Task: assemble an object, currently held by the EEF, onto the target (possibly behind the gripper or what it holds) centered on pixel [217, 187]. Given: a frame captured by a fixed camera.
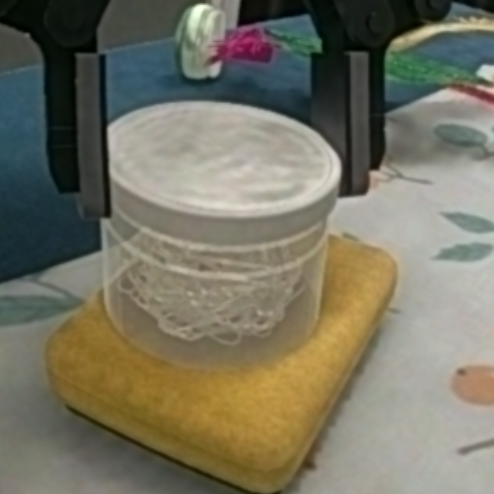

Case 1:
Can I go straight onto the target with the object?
Yes. It's lined up and straight, so push it straight on.

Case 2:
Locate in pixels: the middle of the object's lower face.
[218, 178]

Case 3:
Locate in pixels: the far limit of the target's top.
[221, 138]

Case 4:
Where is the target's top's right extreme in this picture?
[329, 196]

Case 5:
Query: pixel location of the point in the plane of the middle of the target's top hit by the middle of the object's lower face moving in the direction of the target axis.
[217, 186]
